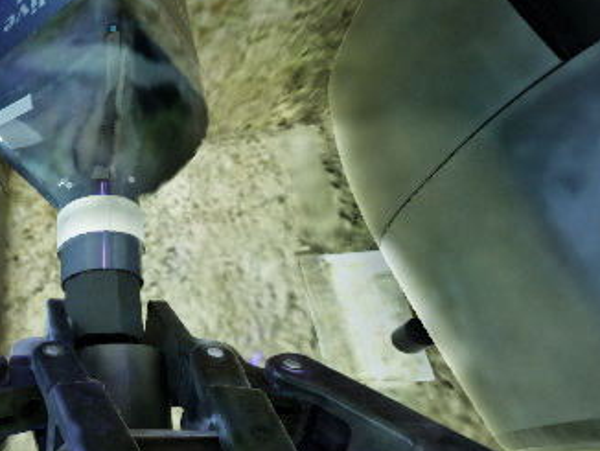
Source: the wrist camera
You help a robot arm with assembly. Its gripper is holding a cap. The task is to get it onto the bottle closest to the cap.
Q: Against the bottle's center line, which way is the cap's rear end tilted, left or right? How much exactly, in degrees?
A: 0 degrees

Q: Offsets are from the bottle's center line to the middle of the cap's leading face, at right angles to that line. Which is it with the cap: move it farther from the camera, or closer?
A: Move it closer to the camera, 3.4 mm.

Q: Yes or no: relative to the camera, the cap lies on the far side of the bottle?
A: Yes

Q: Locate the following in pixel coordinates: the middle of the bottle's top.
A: (105, 344)

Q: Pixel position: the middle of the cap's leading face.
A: (115, 357)

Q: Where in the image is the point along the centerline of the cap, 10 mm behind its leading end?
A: (117, 387)

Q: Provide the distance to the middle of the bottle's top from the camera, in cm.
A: 15.4 cm

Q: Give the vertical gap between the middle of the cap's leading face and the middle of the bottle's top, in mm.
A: 3.5

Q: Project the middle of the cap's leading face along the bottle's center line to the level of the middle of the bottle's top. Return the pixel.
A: (114, 347)

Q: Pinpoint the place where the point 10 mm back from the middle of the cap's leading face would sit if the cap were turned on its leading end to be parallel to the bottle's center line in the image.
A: (117, 387)
